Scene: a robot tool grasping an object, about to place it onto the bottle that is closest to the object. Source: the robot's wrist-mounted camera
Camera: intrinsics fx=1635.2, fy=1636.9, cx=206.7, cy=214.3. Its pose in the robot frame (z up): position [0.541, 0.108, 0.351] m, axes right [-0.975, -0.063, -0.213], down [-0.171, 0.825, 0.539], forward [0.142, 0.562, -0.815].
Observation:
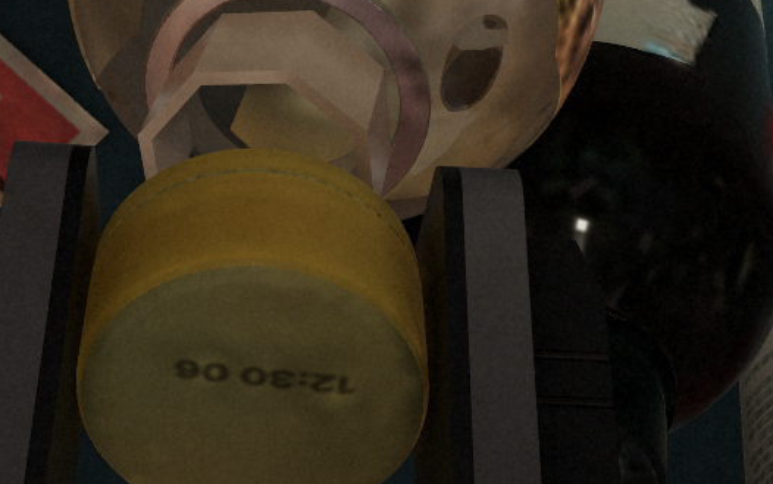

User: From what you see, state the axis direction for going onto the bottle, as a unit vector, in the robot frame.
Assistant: [0.00, 0.00, -1.00]

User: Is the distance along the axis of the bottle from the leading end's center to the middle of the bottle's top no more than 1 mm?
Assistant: no
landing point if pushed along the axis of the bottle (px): [284, 194]
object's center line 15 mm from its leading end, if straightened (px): [222, 383]

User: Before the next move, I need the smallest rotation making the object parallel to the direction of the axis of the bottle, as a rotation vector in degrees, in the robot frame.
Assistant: [1, 10, 0]

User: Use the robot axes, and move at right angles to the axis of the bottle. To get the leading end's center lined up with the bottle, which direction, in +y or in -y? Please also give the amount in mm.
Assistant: -y, 1.7 mm
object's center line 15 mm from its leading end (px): [251, 389]
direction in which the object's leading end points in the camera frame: [0.05, -0.57, 0.82]

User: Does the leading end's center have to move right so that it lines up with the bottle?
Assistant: no

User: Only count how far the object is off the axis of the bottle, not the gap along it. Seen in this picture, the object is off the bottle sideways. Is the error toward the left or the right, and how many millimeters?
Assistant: Toward the right, 3.3 mm
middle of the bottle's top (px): [256, 175]

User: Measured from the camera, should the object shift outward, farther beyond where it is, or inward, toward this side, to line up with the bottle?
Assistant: Inward

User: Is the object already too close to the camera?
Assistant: No

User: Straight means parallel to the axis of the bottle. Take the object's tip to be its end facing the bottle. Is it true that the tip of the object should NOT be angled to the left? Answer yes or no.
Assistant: yes

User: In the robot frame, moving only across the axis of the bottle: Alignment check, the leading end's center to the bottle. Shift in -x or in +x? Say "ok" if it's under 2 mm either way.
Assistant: +x
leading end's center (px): [255, 282]
